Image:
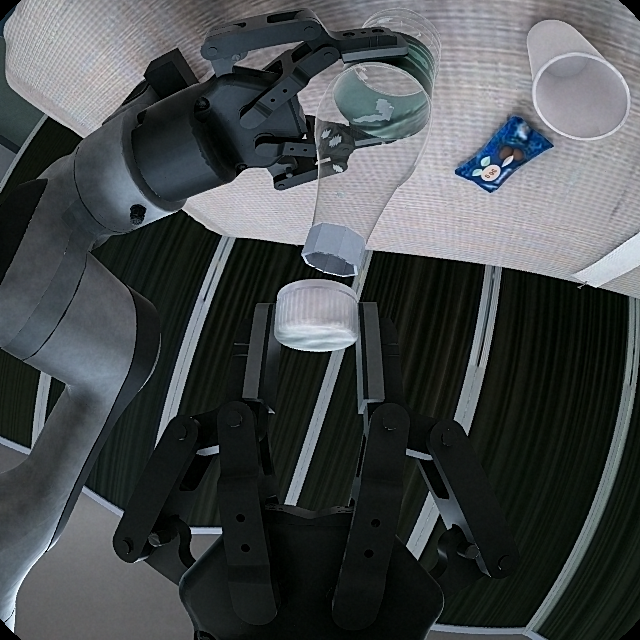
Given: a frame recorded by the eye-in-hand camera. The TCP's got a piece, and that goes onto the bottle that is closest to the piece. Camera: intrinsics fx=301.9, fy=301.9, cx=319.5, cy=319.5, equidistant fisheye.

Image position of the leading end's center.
[317, 299]
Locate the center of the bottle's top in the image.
[329, 264]
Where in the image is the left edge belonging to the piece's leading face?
[277, 296]
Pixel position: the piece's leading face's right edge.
[356, 302]
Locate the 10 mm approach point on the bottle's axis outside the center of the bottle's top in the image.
[323, 285]
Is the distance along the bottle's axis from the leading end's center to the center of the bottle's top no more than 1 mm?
No
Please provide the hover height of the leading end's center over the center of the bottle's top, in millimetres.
18 mm
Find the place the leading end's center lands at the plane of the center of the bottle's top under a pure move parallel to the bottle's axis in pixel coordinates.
[330, 258]
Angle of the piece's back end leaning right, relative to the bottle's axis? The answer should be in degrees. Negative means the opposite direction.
14
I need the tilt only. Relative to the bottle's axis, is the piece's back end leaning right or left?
Right
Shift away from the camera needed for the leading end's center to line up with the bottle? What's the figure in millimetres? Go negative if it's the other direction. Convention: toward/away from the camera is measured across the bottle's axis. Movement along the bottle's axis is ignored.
8
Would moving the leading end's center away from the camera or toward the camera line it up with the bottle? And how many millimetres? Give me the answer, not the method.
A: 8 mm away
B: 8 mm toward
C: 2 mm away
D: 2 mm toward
A
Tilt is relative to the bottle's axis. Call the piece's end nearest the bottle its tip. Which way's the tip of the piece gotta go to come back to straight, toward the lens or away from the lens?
Toward
